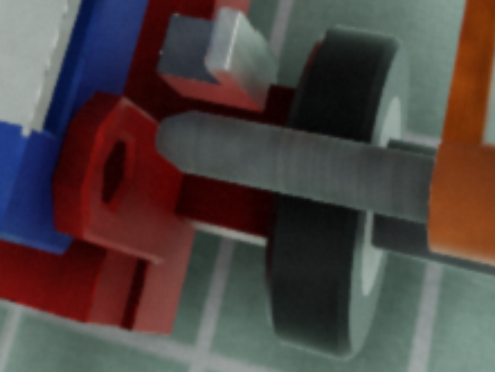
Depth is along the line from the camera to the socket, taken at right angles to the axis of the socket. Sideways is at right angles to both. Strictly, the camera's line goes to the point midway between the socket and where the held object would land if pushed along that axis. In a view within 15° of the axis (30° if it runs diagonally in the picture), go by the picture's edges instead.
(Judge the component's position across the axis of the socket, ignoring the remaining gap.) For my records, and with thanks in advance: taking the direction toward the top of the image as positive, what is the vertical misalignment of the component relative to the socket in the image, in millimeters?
+5.9 mm
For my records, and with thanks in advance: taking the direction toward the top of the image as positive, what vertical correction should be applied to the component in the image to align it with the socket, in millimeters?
-5.9 mm
